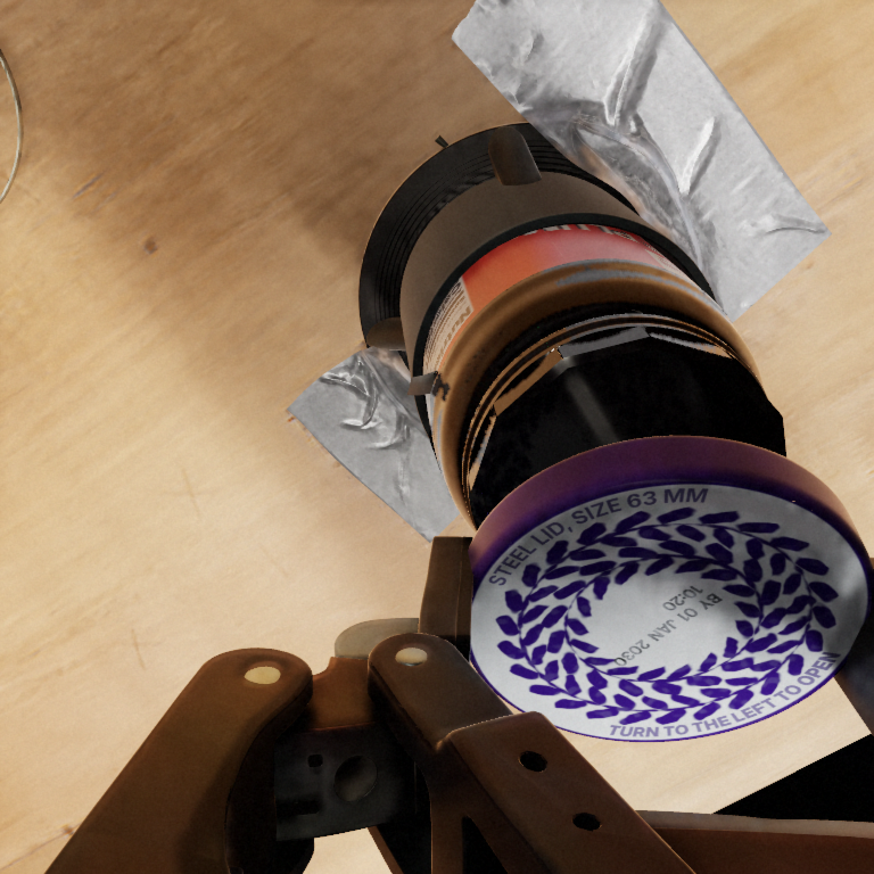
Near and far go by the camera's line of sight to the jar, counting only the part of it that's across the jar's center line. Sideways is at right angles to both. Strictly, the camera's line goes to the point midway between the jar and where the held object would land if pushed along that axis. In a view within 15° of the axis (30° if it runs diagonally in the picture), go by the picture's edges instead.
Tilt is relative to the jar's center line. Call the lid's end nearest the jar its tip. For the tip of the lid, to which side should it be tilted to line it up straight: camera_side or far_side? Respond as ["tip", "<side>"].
["tip", "far_side"]

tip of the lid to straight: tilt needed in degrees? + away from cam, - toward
+10.9°

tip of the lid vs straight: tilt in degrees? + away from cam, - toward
-10.9°

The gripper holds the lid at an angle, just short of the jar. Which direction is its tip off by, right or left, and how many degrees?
Right, 11.7 degrees

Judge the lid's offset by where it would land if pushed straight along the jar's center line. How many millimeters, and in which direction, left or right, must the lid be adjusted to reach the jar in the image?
3.8 mm, right

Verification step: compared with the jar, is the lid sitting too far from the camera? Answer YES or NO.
YES

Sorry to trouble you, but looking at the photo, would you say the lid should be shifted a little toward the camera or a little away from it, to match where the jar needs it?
toward
